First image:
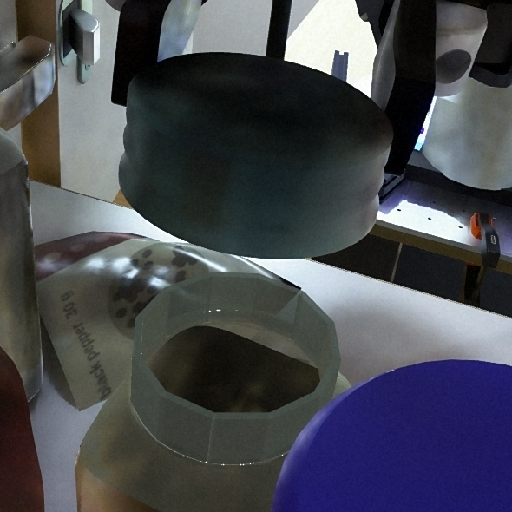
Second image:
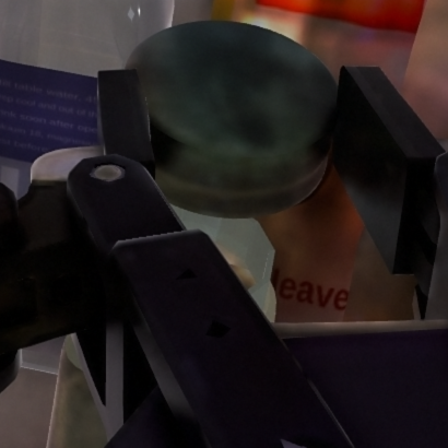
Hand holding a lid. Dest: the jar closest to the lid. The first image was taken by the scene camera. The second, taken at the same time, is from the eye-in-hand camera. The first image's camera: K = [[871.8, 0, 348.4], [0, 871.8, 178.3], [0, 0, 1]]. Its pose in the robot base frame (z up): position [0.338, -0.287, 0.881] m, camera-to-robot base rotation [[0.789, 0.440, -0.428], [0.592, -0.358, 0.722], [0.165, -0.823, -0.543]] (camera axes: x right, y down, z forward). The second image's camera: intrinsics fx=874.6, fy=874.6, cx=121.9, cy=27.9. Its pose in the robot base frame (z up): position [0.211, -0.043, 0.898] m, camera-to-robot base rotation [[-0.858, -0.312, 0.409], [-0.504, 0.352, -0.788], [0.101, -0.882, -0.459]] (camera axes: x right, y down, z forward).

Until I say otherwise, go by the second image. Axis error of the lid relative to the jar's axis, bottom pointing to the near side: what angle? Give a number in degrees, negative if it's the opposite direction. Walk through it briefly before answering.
If it were straight, the lid would be seen about 56° from end-on
It's seen about 50° from end-on
Its top leans 56 - 50 = 6° to the near side, so its bottom points to the far side
So: -6

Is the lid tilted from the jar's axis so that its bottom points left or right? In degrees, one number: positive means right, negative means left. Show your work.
Bottom at x=220, y=139
10 mm back along its center line: x=227, y=102
If it were straight, that would be at x=227, y=99
The difference has a component of 0.3 px left
At about 4.96 px/mm, that's 0.3 / 4.96 = 0.1 mm
Its top leans asin(0.1 / 10) = 1° that way, so its bottom points right
So: +1

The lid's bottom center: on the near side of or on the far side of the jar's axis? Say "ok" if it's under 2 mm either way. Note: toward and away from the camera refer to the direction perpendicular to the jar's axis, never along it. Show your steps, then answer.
The second image: bottom at x=220, y=139, jar at x=190, y=243
The first image: bottom at x=251, y=186, jar at x=238, y=338
Let g be the gap along the axis, d the offset away from the second image's camera, and s the offset to the right in the second image
s ≈ 2.4 mm
In the second image it looks 22.0 mm out along the axis: 0.76 g + 0.65 d = 22.0
In the first image it looks 25.6 mm out along the axis: 0.72 g - 0.66 d + 0.22 s = 25.6
Solving: g = 31.8 mm, d = -3.3 mm
So: Near side
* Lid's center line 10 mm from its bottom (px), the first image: x=261, y=134
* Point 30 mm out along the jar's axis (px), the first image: x=255, y=210
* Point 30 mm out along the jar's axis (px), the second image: x=209, y=135
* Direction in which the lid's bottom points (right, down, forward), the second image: [-0.07, 0.83, 0.56]
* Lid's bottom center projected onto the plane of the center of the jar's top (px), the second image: x=198, y=255
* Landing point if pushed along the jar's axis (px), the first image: x=234, y=323

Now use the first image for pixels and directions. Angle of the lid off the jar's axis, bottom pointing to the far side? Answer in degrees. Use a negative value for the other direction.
-6

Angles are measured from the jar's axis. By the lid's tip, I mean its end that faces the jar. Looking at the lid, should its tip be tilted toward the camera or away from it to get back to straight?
away

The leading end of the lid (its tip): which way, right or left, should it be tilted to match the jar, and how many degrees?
Right, 2°

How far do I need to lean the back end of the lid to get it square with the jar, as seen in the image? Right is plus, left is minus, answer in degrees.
-2°
